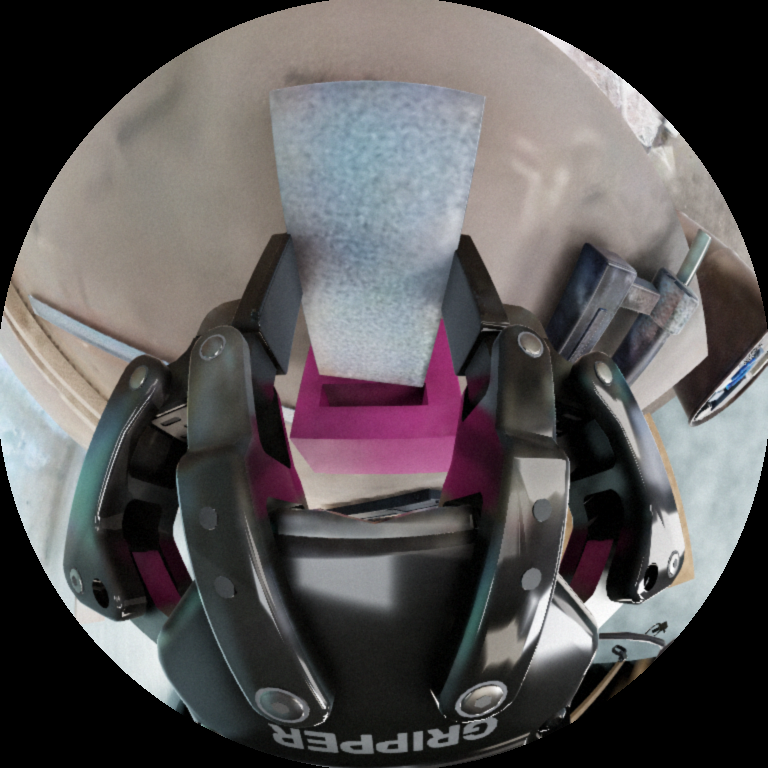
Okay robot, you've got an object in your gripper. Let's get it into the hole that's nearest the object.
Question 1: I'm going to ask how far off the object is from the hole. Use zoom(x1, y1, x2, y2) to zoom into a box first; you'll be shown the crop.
zoom(210, 100, 640, 530)
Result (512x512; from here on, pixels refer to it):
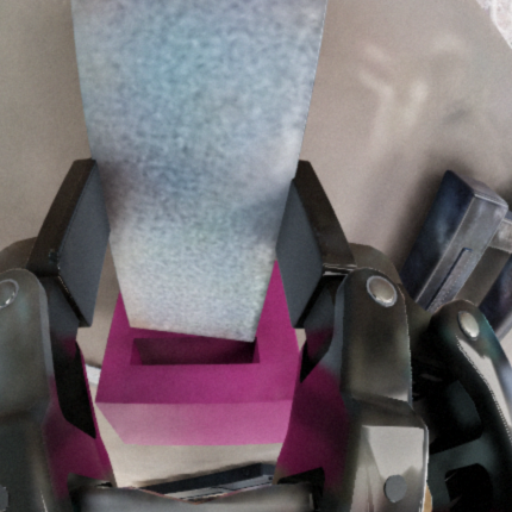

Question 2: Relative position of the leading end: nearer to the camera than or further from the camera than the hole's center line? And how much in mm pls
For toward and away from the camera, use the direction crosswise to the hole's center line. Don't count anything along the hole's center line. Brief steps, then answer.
Leading end at (192, 326), hole at (194, 350)
Gap along the axis ≈ 13.4 mm
Pushed straight in, it lands at (194, 347)
Its miss has a component of 3.2 px further from the camera
Scale that way ≈ 1.98 px/mm
Offset = 3.2 / 1.98 = 1.6 mm
Final answer: further, 1.6 mm

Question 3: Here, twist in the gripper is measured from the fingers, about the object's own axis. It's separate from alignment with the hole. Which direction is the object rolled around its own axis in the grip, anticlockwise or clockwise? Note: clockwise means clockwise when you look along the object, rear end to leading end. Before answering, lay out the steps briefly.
Across its leading end, its midline runs from (132, 319) to (253, 333)
Square in the fingers, that would run from (130, 327) to (253, 325)
So it's rolled about 9° clockwise
Final answer: clockwise

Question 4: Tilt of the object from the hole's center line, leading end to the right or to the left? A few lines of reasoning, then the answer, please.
Leading end at (192, 326)
50 mm back along its center line: (193, 212)
If it were straight, that would be at (182, 207)
The difference has a component of 10.8 px to the right
At about 3.79 px/mm, that's 10.8 / 3.79 = 2.8 mm
Its rear end leans asin(2.8 / 50) = 3° that way, so its leading end points to the left
Final answer: left

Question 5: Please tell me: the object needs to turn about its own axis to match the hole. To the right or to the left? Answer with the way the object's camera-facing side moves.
right

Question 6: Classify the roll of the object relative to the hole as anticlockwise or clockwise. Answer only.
clockwise

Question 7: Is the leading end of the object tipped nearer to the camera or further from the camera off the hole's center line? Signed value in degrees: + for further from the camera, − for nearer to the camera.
4

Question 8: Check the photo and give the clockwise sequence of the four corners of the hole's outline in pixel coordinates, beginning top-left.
(133, 338), (257, 336), (260, 363), (129, 365)

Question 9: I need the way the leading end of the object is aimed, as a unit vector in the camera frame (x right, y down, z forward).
[-0.04, 0.56, 0.82]

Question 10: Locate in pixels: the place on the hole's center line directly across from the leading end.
(192, 329)

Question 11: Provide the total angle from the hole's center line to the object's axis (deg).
5 deg
